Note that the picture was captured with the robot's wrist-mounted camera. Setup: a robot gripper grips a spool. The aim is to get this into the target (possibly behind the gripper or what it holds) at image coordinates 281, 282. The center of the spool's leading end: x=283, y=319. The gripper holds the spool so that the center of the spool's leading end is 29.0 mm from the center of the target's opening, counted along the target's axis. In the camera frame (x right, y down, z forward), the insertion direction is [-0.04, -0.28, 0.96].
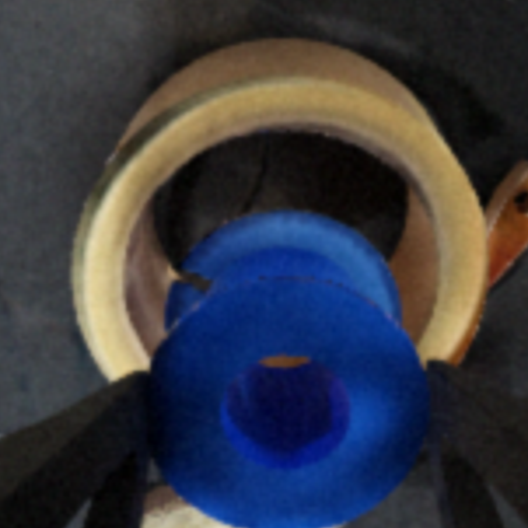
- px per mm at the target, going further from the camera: 3.6
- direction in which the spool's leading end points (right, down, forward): [-0.04, -0.25, 0.97]
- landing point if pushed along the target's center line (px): x=282, y=259
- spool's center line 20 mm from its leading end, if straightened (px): x=284, y=372

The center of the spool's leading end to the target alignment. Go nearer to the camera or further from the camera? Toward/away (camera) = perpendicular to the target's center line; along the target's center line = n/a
further

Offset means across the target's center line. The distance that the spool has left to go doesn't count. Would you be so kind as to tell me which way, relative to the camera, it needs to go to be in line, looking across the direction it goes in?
Away from the camera
